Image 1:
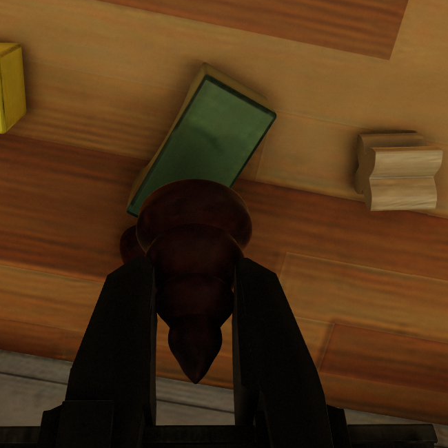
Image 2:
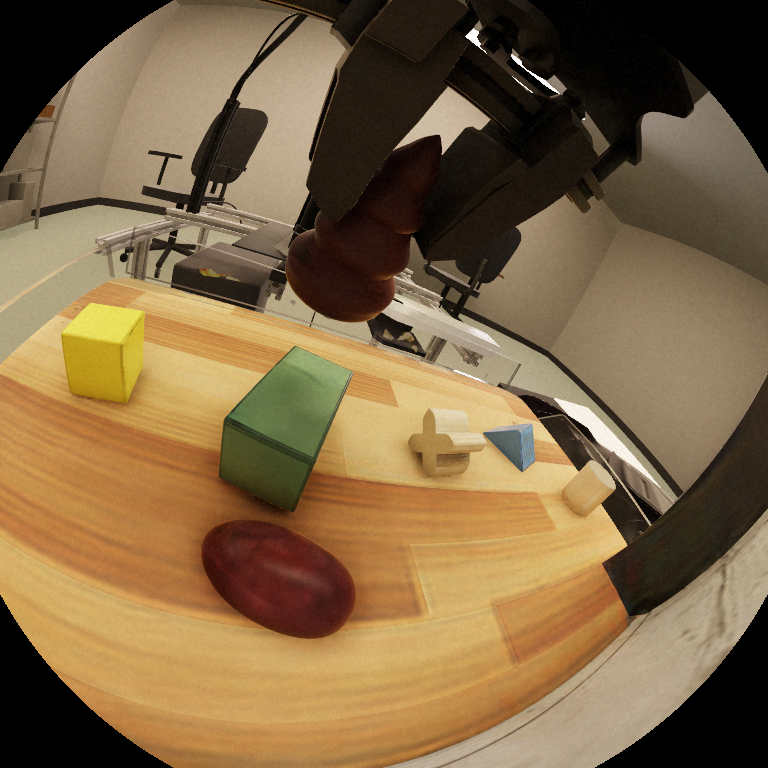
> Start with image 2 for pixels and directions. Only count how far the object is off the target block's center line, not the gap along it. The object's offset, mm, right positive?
-2.2 mm

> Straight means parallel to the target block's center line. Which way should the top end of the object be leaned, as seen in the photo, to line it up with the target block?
Left

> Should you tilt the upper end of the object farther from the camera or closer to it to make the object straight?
farther

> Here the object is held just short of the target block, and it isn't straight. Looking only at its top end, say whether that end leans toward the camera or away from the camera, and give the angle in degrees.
Toward the camera, 22.6°
